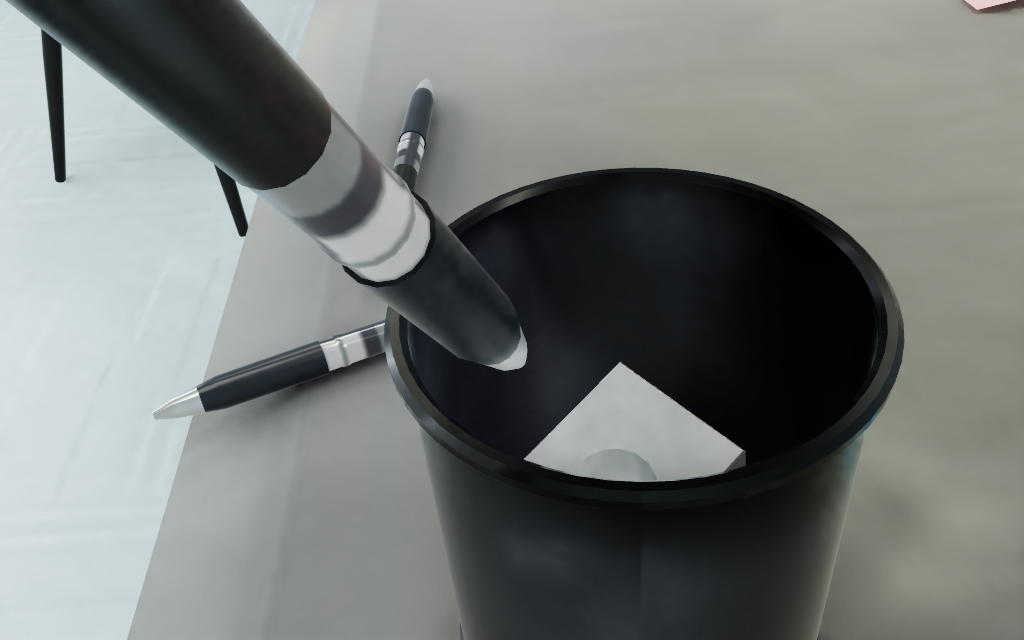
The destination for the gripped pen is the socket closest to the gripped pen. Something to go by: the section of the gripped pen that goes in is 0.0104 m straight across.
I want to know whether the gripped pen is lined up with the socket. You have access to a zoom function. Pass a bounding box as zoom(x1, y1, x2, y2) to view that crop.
zoom(320, 60, 900, 640)
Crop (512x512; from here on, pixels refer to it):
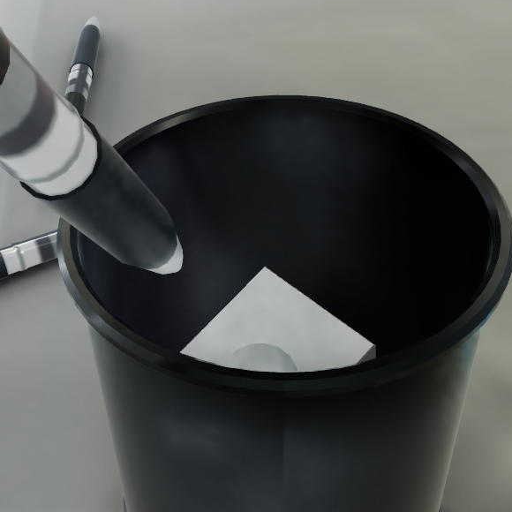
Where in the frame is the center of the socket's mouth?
(258, 378)
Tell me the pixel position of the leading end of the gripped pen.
(174, 265)
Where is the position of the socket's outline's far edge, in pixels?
(247, 344)
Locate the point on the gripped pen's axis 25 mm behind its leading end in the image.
(129, 222)
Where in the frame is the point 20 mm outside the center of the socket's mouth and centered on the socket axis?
(246, 332)
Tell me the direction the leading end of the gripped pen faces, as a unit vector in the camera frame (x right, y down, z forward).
[0.27, 0.28, 0.92]
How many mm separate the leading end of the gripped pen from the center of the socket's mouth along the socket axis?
41.3 mm
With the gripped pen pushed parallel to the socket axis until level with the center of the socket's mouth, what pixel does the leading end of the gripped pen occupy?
(212, 370)
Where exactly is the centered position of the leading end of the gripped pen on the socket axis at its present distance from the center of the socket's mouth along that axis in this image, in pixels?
(230, 273)
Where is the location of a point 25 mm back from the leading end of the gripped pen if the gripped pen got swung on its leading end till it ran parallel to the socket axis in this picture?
(143, 175)
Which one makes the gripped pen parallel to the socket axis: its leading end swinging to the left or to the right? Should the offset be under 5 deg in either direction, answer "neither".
Left
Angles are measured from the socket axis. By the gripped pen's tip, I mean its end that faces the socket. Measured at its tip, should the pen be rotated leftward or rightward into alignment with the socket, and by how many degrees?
Leftward, 9°
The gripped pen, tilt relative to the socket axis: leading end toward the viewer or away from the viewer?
Away
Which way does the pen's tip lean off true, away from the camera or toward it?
Away
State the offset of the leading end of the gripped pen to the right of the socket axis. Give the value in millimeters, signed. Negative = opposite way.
-8.4
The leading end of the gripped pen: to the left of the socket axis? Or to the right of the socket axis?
Left
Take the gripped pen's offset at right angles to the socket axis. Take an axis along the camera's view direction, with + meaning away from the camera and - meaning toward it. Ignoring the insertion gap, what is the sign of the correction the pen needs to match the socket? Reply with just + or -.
-
